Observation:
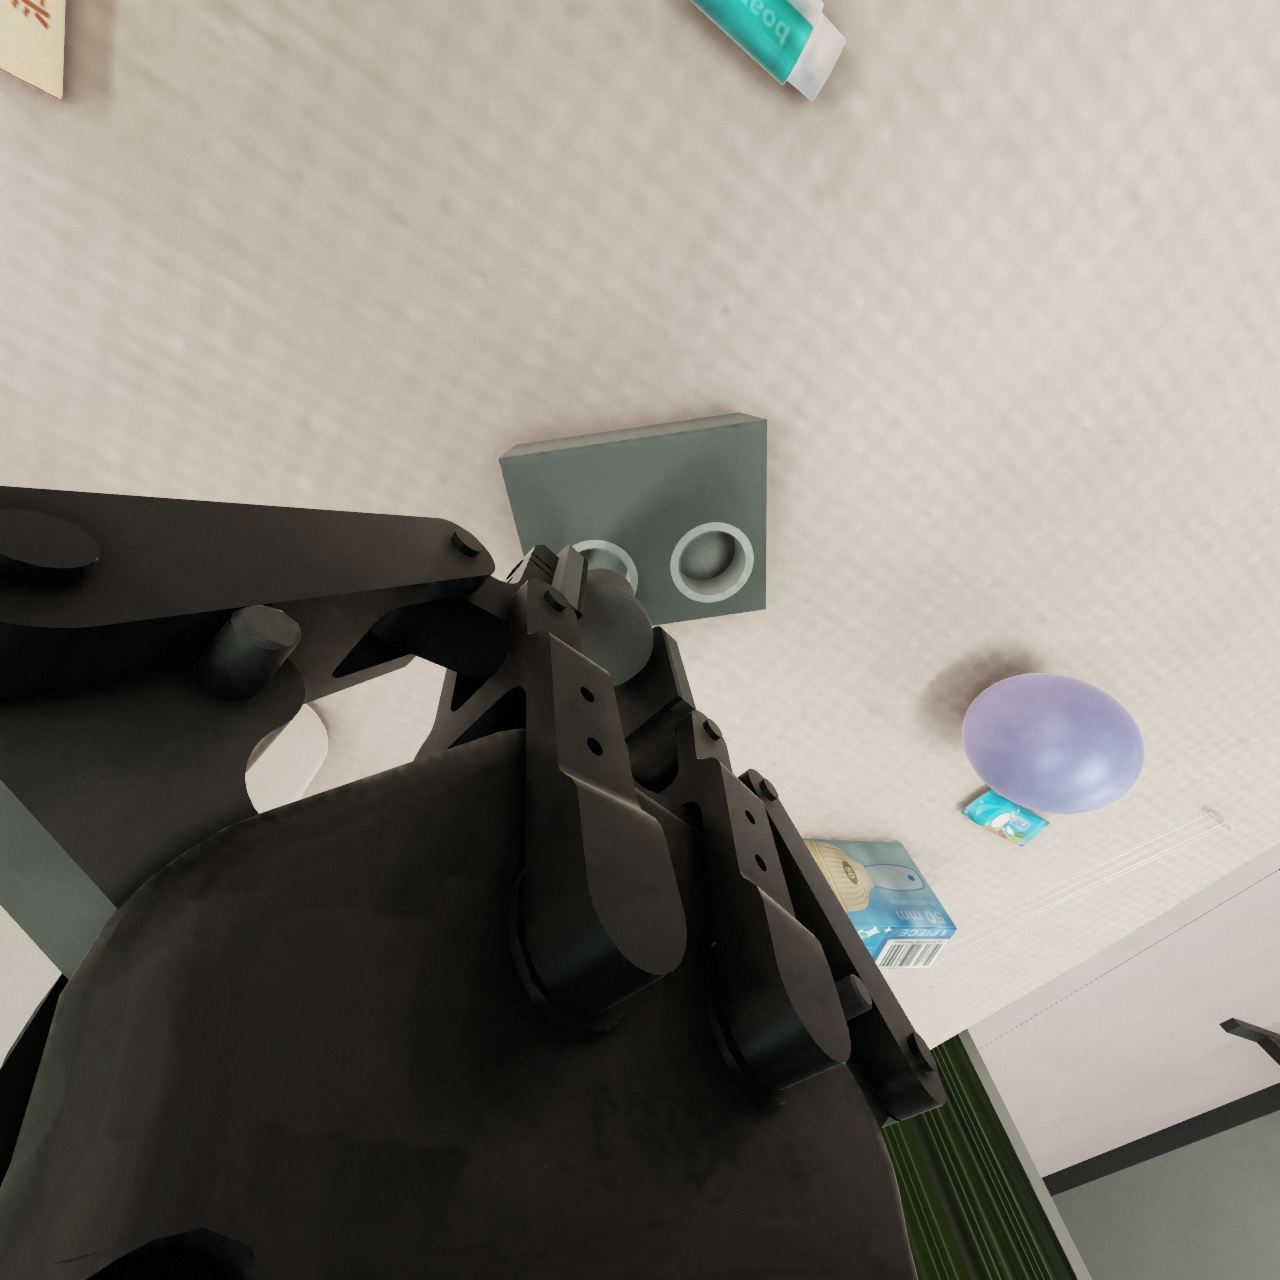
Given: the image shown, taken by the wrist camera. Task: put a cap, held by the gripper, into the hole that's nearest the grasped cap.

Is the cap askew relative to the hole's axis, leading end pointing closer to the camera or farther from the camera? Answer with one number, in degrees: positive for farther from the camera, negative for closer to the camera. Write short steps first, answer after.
If it were straight, the cap would be seen about 24° from end-on
It's seen about 26° from end-on
Its back end leans 26 - 24 = 2° farther from the camera, so its leading end points closer to the camera
So: -2
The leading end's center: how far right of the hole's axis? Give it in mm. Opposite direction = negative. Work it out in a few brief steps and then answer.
Leading end at [601, 597], hole at [595, 581]
Gap along the axis ≈ 18.0 mm
Pushed straight in, it lands at [601, 576]
Its miss has a component of 5.2 px right
Scale that way ≈ 2.88 px/mm
Offset = 5.2 / 2.88 = 1.8 mm
So: 1.8
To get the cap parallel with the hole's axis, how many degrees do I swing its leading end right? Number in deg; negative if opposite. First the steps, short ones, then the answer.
Leading end at [601, 597]
20 mm back along its center line: [597, 629]
If it were straight, that would be at [601, 627]
The difference has a component of 3.7 px left
At about 3.61 px/mm, that's 3.7 / 3.61 = 1.0 mm
Its back end leans asin(1.0 / 20) = 3° that way, so its leading end points right
So: -3
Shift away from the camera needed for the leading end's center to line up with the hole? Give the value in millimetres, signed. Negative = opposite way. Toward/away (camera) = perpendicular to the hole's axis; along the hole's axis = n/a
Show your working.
Leading end at [601, 597], hole at [595, 581]
Gap along the axis ≈ 18.0 mm
Pushed straight in, it lands at [601, 576]
Its miss has a component of 4.3 px closer to the camera
Scale that way ≈ 2.69 px/mm
Offset = 4.3 / 2.69 = 1.6 mm
So: 1.6
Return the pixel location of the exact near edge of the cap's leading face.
[601, 566]
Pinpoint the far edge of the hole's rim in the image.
[595, 611]
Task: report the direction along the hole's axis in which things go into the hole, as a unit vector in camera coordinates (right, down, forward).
[-0.07, -0.48, 0.87]
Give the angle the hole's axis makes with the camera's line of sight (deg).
22°
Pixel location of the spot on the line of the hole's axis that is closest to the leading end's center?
[595, 602]
